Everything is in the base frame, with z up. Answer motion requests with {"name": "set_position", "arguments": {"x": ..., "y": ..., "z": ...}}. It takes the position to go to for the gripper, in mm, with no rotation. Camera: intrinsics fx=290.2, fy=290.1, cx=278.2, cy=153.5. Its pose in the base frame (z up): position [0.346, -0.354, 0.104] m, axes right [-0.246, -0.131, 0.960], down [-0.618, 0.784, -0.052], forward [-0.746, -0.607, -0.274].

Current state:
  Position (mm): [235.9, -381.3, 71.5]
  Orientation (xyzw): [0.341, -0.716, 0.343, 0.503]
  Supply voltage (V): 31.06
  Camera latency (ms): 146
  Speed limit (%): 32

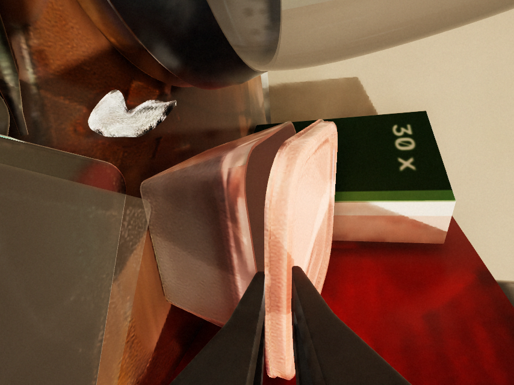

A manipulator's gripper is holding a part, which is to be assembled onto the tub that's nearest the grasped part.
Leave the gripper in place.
{"name": "set_position", "arguments": {"x": 235.9, "y": -381.3, "z": 71.5}}
